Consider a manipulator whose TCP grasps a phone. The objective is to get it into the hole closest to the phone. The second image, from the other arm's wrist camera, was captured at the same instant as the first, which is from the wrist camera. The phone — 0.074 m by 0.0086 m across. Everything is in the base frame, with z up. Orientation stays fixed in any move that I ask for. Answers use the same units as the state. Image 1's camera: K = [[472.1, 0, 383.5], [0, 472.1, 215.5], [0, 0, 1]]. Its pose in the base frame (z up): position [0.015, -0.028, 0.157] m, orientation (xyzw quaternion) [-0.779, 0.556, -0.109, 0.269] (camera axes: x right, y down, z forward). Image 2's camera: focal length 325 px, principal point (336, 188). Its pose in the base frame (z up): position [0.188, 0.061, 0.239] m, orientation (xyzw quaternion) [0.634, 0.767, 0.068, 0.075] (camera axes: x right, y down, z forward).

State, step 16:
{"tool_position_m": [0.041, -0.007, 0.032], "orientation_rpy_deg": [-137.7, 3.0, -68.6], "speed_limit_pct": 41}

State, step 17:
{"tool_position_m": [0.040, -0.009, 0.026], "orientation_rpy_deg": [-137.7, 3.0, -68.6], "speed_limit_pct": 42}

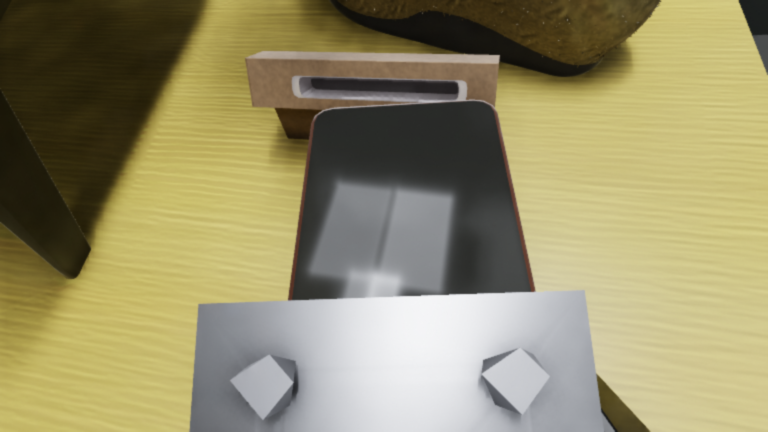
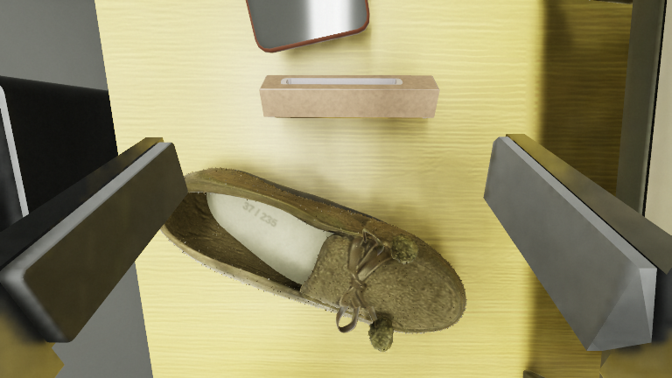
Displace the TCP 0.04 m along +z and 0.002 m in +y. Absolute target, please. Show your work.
Now at [0.040, -0.009, 0.026]
Move by [0.000, 0.002, 0.040]
x: 0.040 + 0.000 = 0.040
y: -0.009 + 0.002 = -0.007
z: 0.026 + 0.040 = 0.066
So: [0.040, -0.007, 0.066]

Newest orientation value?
[-137.7, 3.0, -68.6]

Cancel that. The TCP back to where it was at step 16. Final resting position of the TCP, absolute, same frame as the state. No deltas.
[0.041, -0.007, 0.032]
